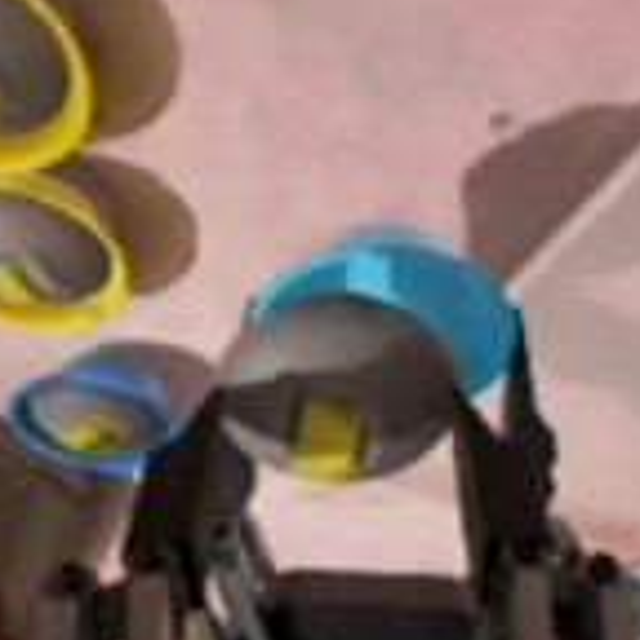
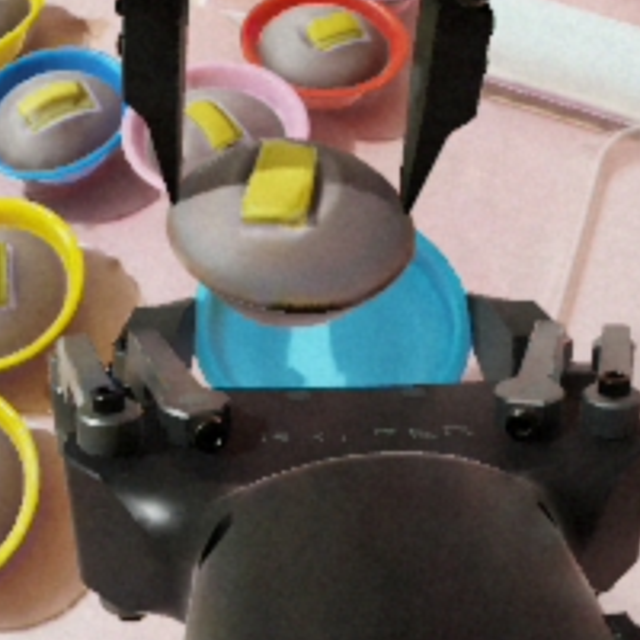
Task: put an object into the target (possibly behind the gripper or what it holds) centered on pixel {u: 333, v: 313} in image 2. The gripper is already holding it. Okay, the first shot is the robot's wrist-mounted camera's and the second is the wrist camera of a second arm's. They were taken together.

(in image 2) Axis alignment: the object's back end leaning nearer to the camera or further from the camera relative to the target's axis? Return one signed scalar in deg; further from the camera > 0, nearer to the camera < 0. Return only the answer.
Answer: 13

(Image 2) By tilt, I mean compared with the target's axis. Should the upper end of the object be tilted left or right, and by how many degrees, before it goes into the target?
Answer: Left, 3 degrees

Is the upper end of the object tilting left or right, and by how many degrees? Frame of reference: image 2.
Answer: Right, 3 degrees

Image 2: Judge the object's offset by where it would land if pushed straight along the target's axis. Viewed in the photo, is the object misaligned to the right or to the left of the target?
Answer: Left

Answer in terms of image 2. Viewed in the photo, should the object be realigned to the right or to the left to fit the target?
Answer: Right

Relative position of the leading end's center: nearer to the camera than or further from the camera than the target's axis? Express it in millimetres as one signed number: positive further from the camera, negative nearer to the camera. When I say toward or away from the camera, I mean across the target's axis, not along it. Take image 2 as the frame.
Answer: 7.0

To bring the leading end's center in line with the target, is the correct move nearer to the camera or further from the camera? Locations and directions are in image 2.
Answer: Nearer
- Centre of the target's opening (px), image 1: (383,343)
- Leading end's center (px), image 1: (339,351)
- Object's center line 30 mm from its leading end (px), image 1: (339,429)
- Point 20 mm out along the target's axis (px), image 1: (381,401)
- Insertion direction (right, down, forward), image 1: [0.03, -0.78, 0.62]
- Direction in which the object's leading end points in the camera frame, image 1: [-0.04, -0.63, 0.78]
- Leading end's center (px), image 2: (288,271)
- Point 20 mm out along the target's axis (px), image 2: (336,273)
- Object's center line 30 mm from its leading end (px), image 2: (295,183)
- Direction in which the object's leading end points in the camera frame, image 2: [-0.09, 0.83, 0.55]
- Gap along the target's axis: 9.3 mm
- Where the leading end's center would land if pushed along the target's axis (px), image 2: (288,290)
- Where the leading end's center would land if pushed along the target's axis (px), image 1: (341,324)

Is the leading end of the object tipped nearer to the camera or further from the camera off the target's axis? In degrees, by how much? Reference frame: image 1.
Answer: Further, 13 deg

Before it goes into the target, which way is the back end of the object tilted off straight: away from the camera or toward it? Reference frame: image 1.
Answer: The back end is tilted 13° toward the camera.
